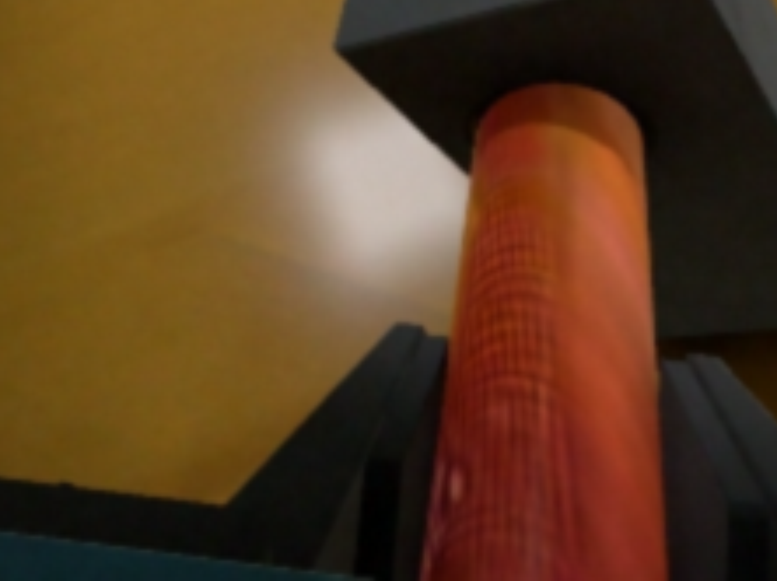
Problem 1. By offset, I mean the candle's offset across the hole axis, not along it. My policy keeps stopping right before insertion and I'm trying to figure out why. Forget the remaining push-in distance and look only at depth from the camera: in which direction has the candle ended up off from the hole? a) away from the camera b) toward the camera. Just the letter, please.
b
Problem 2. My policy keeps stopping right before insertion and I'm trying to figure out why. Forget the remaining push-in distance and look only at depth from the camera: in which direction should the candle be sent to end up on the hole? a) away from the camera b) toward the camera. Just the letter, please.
a
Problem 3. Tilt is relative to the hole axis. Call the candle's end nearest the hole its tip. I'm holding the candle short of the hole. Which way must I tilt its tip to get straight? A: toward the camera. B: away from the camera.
A
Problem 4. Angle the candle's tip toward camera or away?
toward
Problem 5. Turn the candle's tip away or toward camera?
toward
